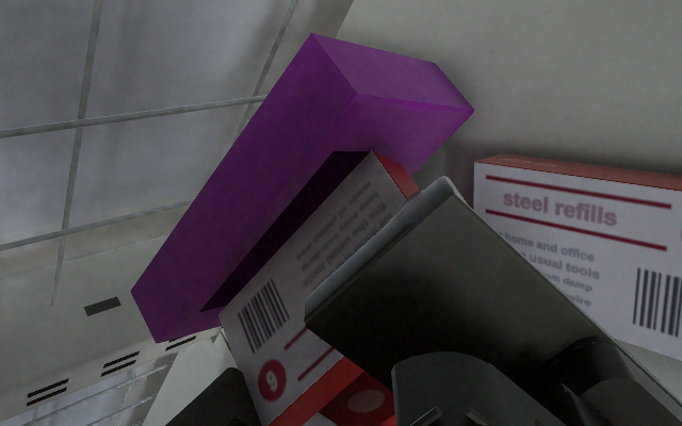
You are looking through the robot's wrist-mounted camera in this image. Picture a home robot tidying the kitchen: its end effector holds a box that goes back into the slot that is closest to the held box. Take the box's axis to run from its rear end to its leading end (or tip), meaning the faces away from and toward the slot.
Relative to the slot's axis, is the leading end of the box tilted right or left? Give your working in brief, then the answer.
Leading end at [305, 242]
10 mm back along its center line: [320, 270]
If it were straight, that would be at [324, 272]
The difference has a component of 2.9 px left
At about 3.81 px/mm, that's 2.9 / 3.81 = 0.8 mm
Its rear end leans asin(0.8 / 10) = 5° that way, so its leading end points right
=> Right
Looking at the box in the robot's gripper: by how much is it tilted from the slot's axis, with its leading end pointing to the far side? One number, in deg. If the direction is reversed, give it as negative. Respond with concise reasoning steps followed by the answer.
If it were straight, the box would be seen about 70° from end-on
It's seen about 55° from end-on
Its rear end leans 70 - 55 = 15° to the near side, so its leading end points to the far side
=> 15
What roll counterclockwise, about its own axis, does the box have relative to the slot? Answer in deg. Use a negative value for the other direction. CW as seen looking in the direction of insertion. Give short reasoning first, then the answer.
Across its leading end, its midline runs from [235, 317] to [387, 156]
Matched to the slot, that would run from [250, 318] to [372, 151]
So it's rolled about 10° clockwise
=> -10
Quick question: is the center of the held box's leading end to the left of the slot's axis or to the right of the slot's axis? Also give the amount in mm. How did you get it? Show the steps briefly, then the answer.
Leading end at [305, 242], slot at [280, 237]
Gap along the axis ≈ 4.9 mm
Pushed straight in, it lands at [296, 228]
Its miss has a component of 18.8 px right
Scale that way ≈ 3.68 px/mm
Offset = 18.8 / 3.68 = 5.1 mm
=> Right, 5.1 mm
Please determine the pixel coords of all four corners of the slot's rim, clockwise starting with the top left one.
[333, 151], [374, 151], [241, 302], [198, 312]
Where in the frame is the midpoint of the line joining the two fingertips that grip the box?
[330, 304]
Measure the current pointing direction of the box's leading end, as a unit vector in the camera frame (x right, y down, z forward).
[-0.41, -0.70, 0.58]
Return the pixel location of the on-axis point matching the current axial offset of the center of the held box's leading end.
[289, 252]
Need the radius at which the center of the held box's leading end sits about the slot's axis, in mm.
5.1 mm
